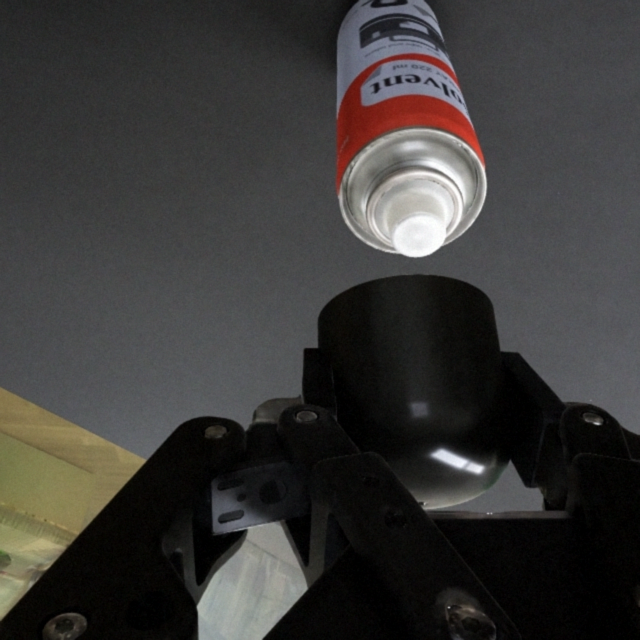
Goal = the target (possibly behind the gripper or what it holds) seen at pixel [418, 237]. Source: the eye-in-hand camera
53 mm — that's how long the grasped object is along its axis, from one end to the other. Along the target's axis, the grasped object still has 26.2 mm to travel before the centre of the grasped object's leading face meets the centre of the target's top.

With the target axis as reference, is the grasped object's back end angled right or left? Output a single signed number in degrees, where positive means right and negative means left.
-1
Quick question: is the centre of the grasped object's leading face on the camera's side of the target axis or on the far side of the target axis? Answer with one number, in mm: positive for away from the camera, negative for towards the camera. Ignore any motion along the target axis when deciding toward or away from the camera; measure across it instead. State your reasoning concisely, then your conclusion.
Leading end at (404, 322), target at (418, 237)
Gap along the axis ≈ 26.2 mm
Pushed straight on, it lands at (397, 265)
Its miss has a component of 25.1 px away from the camera
Scale that way ≈ 2.4 px/mm
Offset = 25.1 / 2.4 = 10.5 mm
Answer: 10.5
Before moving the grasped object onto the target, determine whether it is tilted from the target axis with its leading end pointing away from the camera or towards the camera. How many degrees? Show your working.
If it were straight, the grasped object would be seen about 46° from end-on
It's seen about 61° from end-on
Its back end leans 61 - 46 = 15° away from the camera, so its leading end points towards the camera
Answer: Towards, 15°
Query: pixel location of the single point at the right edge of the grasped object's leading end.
(493, 312)
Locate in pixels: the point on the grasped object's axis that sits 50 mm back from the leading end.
(419, 491)
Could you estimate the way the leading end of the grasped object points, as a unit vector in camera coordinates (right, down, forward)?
[-0.01, -0.87, 0.49]
